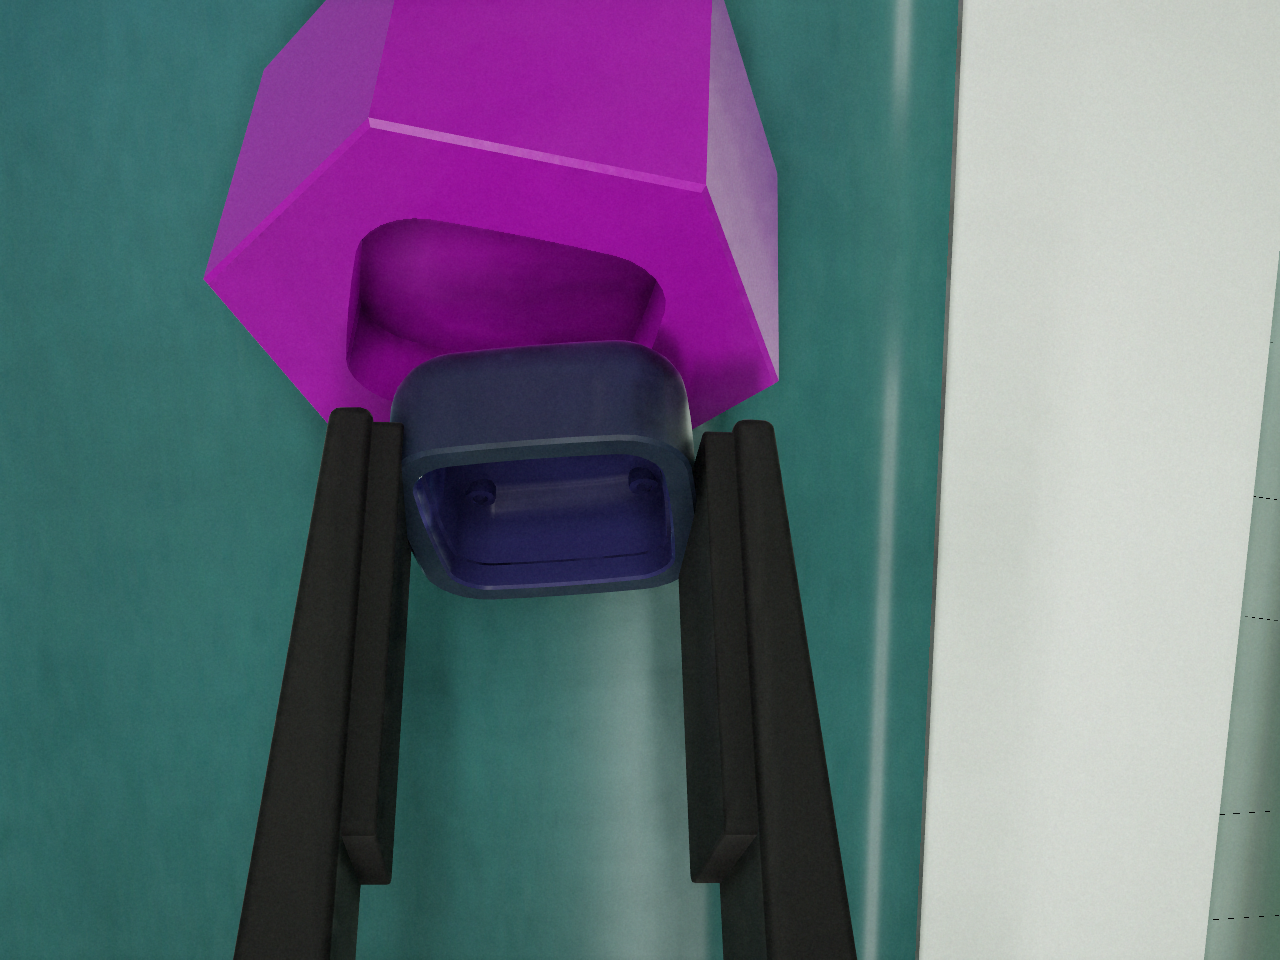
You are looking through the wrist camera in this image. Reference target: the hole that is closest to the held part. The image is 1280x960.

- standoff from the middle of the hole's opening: 2.9 mm
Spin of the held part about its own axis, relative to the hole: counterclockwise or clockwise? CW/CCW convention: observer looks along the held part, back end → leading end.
counterclockwise
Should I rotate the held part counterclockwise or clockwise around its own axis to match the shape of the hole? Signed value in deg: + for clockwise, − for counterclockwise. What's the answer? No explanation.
18
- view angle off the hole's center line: 52°
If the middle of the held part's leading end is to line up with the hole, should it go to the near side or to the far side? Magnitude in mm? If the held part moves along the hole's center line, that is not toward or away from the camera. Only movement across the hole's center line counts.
near side, 8.4 mm
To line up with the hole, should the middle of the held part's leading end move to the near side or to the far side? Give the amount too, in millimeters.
near side, 8.4 mm
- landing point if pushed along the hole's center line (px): [552, 388]
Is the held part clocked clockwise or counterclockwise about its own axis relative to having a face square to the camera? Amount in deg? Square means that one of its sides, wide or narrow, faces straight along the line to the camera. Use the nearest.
counterclockwise, 9°
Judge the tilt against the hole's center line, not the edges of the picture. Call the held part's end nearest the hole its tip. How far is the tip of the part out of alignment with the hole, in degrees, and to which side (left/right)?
5 degrees, left
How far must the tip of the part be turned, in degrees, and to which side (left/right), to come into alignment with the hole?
5 degrees, right
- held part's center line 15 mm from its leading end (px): [550, 524]
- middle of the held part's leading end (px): [550, 409]
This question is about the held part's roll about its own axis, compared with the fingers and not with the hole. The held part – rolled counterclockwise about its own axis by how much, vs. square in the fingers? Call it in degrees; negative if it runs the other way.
11
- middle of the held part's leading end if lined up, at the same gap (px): [497, 357]
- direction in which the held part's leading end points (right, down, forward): [-0.03, -0.84, 0.54]
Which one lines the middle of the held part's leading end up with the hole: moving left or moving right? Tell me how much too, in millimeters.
left, 6.4 mm
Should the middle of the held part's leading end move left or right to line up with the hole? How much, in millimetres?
left, 6.4 mm
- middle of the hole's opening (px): [500, 335]
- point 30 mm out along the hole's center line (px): [467, 582]
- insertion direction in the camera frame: [0.05, -0.84, 0.54]
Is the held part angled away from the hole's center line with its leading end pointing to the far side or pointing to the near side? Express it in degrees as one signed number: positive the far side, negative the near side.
1
